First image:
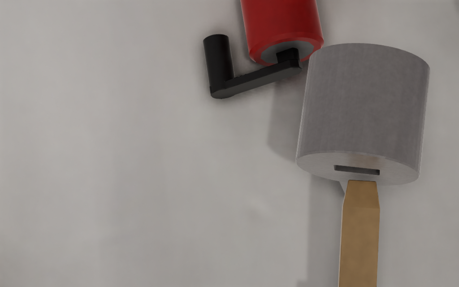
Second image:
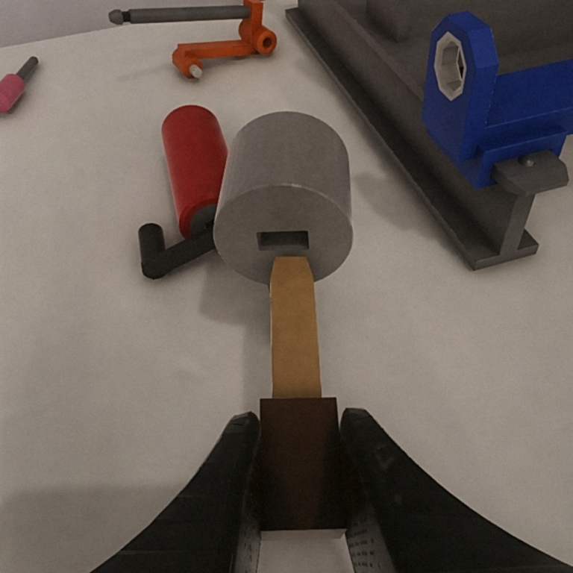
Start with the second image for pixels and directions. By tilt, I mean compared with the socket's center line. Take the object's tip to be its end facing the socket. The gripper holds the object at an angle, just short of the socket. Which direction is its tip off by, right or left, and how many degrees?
Left, 4 degrees

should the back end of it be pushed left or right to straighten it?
left

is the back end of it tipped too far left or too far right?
right

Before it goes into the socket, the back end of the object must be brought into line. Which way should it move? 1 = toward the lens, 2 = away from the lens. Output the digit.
1

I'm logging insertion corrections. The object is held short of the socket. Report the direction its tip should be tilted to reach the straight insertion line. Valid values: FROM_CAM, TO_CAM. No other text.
FROM_CAM

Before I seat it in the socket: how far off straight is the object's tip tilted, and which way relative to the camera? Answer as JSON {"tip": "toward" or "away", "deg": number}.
{"tip": "toward", "deg": 7}

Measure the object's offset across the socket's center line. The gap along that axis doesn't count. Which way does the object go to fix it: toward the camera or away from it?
Toward the camera, 4.5 mm.

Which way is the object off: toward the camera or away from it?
Away from the camera, 4.5 mm.

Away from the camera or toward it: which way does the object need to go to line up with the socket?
toward

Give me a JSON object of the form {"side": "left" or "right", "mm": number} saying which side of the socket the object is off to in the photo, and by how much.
{"side": "right", "mm": 2.5}

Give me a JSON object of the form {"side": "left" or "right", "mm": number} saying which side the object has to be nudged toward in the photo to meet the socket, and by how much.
{"side": "left", "mm": 2.5}

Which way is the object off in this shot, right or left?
It's off to the right.

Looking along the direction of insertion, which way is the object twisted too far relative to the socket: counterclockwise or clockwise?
clockwise
